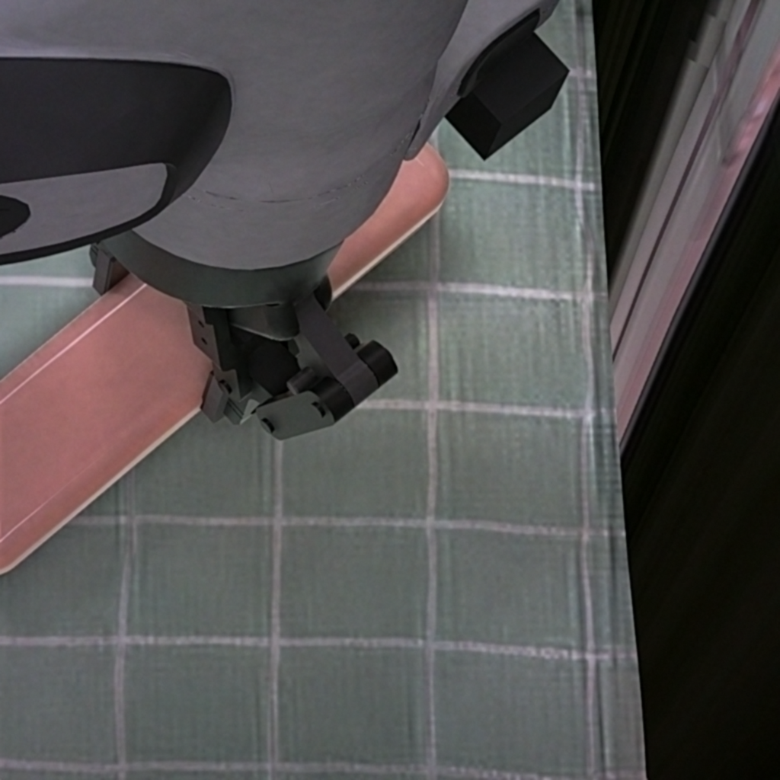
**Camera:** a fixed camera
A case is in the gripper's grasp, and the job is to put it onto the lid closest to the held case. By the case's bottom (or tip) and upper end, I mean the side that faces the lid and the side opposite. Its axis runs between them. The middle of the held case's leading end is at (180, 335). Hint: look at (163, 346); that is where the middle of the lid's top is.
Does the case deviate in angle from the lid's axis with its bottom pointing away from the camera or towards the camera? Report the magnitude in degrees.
Away, 3.8 degrees

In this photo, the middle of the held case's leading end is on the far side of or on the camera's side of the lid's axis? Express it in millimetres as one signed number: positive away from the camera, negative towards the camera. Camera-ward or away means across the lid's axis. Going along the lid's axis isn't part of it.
-1.0

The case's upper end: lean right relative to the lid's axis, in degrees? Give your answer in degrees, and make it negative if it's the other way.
-0.5
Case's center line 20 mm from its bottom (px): (178, 320)
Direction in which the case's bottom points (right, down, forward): [-0.04, 0.22, 0.97]
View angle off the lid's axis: 17.5 degrees
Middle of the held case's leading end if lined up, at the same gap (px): (162, 334)
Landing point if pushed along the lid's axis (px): (181, 348)
